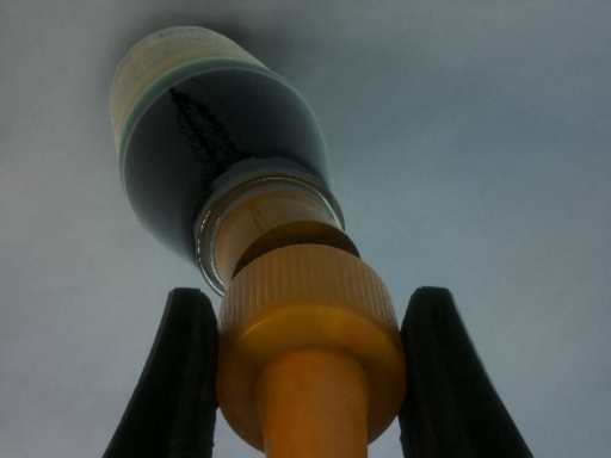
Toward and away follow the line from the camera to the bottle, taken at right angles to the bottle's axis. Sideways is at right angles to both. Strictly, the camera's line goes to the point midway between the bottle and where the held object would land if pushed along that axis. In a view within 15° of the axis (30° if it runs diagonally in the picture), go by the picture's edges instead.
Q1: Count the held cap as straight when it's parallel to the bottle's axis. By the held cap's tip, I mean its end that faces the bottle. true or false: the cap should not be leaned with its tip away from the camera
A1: true
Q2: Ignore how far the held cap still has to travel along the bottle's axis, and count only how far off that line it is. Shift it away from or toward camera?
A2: Toward
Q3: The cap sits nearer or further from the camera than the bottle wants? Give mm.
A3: Further, 4.6 mm.
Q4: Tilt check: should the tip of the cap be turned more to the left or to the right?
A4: left
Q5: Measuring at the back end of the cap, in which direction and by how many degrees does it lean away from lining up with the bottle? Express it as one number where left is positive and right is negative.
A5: +13°
